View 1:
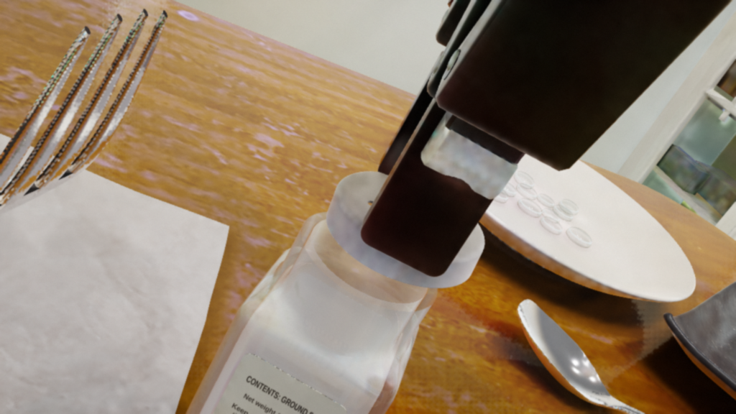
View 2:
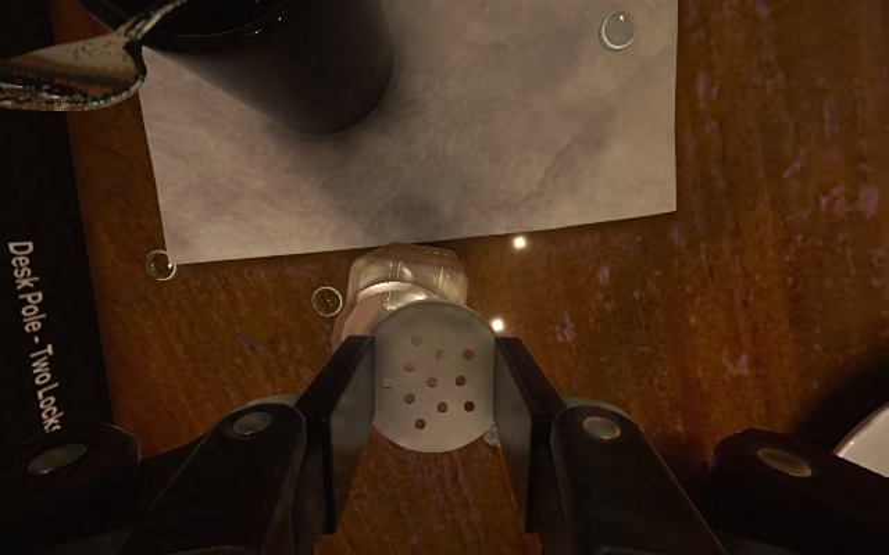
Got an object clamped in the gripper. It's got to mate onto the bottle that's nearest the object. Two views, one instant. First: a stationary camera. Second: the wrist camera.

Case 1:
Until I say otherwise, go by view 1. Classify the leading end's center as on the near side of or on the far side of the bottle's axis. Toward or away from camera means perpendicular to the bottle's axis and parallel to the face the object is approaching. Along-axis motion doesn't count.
Far side
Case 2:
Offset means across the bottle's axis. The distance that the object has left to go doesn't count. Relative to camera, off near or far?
Far
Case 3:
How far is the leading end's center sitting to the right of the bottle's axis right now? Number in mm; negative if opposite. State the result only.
+4
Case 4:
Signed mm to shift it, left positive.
4 mm
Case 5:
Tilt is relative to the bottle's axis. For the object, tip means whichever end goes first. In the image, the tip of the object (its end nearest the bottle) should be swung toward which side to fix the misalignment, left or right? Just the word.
left
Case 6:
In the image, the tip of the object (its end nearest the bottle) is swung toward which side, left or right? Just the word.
right
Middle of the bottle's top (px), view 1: [370, 258]
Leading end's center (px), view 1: [400, 239]
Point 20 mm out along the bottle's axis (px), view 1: [408, 194]
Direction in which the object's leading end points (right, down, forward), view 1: [-0.33, 0.83, 0.44]
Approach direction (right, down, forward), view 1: [-0.44, 0.79, 0.43]
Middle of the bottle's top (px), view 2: [396, 345]
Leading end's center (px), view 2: [433, 368]
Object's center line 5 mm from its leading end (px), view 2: [433, 374]
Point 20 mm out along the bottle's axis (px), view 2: [386, 376]
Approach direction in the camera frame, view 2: [-0.02, -0.17, 0.99]
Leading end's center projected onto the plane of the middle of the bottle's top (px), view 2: [433, 364]
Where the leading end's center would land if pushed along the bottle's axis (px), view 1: [395, 248]
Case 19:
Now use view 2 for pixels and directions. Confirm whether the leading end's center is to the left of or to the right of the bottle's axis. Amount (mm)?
12 mm right
